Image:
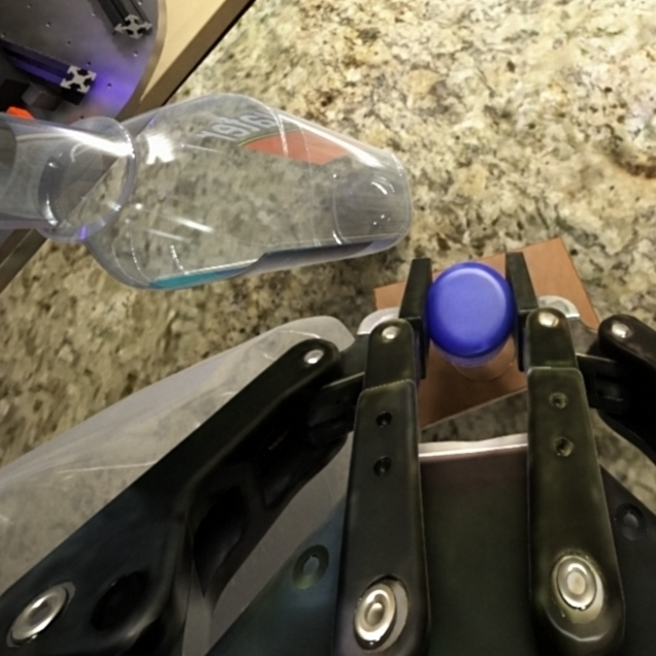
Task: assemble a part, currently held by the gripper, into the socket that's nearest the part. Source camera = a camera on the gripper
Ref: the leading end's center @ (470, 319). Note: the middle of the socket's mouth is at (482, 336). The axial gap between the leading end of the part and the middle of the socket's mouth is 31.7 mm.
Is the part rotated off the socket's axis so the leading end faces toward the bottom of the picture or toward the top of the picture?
up
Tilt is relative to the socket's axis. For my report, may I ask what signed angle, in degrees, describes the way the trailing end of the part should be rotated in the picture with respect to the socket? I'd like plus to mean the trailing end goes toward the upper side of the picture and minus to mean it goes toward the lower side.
+2.9°
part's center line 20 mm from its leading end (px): (469, 306)
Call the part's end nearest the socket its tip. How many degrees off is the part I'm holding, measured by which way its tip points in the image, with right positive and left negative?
3.0°
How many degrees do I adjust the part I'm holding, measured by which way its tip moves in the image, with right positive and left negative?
-3.0°
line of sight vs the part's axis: 11.3°
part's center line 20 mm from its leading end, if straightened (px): (472, 303)
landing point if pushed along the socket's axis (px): (467, 338)
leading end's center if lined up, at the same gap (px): (487, 317)
